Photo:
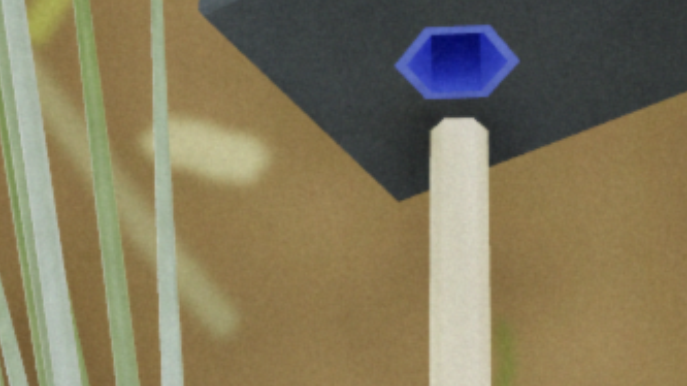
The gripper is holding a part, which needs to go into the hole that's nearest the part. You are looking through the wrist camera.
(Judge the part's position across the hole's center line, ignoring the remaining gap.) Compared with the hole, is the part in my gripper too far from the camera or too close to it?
It's too far from the camera.

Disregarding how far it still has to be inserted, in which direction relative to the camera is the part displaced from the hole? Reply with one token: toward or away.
away

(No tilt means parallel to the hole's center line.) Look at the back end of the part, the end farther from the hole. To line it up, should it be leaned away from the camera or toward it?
Toward it
